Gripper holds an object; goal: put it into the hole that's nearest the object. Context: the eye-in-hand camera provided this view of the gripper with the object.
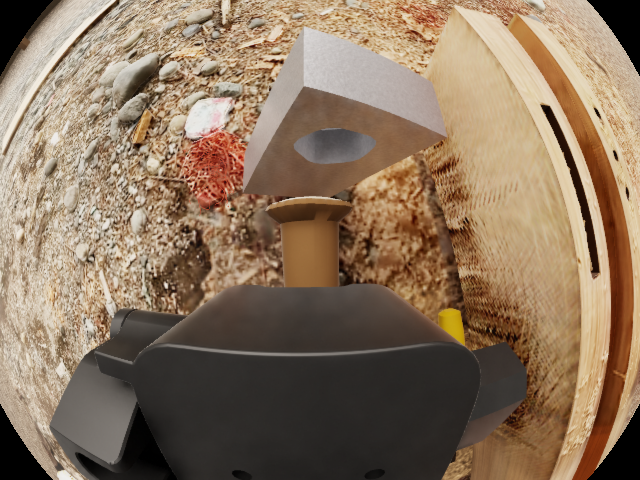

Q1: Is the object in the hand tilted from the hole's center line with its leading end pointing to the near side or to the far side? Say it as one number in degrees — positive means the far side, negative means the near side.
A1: -3
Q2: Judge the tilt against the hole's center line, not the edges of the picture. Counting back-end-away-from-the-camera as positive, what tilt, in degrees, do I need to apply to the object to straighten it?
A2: -3 degrees
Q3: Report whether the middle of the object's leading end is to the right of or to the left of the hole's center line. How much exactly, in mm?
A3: 18 mm left
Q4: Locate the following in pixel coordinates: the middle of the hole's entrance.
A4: (335, 148)
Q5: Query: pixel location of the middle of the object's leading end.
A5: (308, 200)
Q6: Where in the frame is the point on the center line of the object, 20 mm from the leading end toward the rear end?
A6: (309, 232)
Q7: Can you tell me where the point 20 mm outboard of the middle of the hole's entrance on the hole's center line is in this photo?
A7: (336, 175)
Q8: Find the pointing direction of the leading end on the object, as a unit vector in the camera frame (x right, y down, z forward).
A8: [-0.04, -1.00, 0.04]
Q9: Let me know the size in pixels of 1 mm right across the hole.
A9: 1.5
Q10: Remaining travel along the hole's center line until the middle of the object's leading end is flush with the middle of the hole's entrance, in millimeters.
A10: 36 mm
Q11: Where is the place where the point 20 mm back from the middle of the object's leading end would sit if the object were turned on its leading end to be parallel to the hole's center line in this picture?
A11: (309, 232)
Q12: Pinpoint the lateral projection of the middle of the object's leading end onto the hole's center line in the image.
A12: (337, 199)
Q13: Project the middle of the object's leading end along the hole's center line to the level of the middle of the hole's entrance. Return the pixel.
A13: (307, 148)
